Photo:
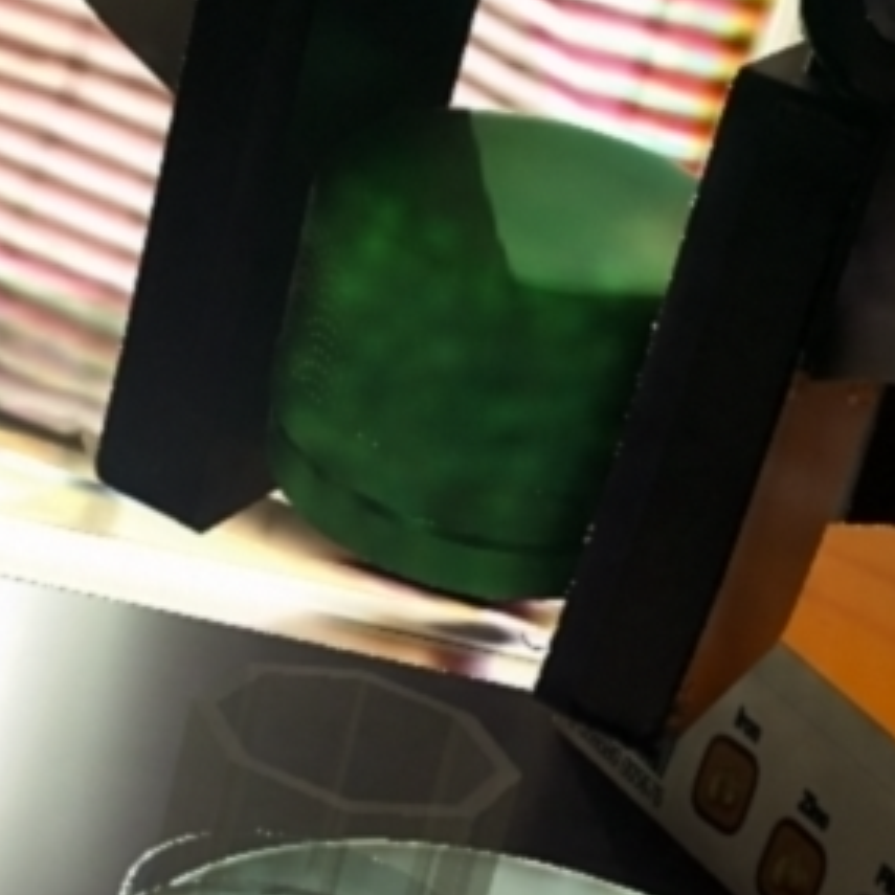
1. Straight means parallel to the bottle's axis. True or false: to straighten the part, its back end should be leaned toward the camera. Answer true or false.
false

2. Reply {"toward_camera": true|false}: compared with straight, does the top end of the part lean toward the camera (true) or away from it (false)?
{"toward_camera": true}

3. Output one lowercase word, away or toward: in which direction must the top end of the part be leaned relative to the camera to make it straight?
away

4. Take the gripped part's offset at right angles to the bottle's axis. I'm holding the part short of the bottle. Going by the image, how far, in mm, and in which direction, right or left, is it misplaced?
2.8 mm, right
